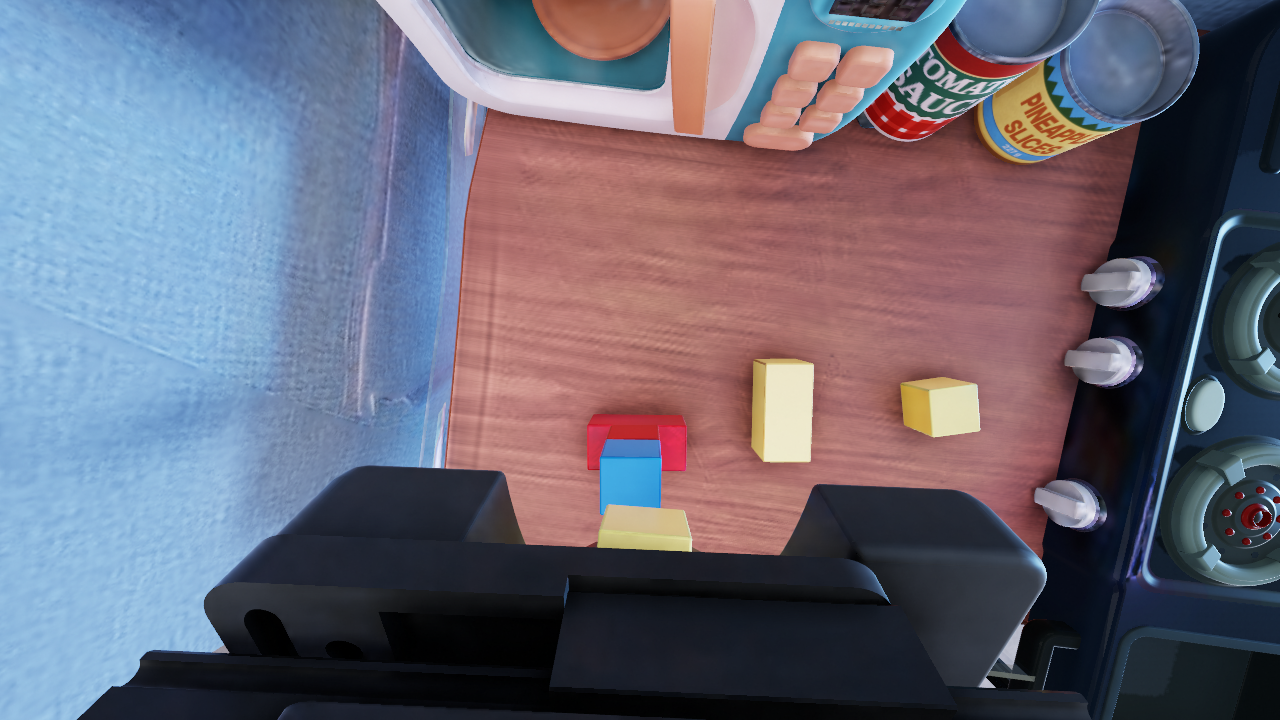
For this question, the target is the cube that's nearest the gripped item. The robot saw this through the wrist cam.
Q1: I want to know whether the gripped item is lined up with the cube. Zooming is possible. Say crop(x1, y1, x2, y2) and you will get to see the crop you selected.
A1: crop(530, 440, 760, 670)
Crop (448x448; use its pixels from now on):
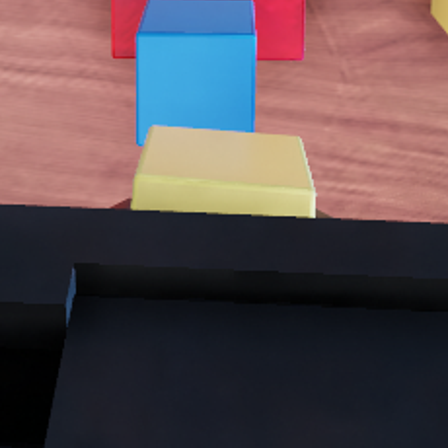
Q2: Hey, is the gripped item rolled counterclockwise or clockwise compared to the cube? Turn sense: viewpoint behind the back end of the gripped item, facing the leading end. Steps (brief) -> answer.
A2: Across its leading end, its midline runs from (142, 197) to (296, 209)
Matched to the cube, that would run from (141, 201) to (296, 204)
So it's rolled about 3° clockwise
Answer: Clockwise
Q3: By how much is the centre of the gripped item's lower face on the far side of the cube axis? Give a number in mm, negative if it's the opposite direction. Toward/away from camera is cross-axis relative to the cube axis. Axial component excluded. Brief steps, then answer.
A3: Leading end at (219, 203), cube at (195, 91)
Gap along the axis ≈ 35.9 mm
Pushed straight on, it lands at (220, 123)
Its miss has a component of 30.9 px to the far side
Scale that way ≈ 3.99 px/mm
Offset = 30.9 / 3.99 = 7.7 mm
Answer: 7.7
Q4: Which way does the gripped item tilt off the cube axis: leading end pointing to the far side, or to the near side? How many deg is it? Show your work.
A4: If it were straight, the gripped item would be seen about 29° from end-on
It's seen about 21° from end-on
Its back end leans 29 - 21 = 8° to the near side, so its leading end points to the far side
Answer: 8 degrees to the far side
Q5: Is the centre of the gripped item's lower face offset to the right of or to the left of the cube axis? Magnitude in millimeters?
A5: 6.3 mm right
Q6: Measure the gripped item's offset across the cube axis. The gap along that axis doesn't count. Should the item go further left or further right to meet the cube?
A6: left
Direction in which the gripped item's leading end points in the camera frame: [0.01, 0.06, 1.00]
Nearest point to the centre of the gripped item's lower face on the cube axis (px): (189, 164)
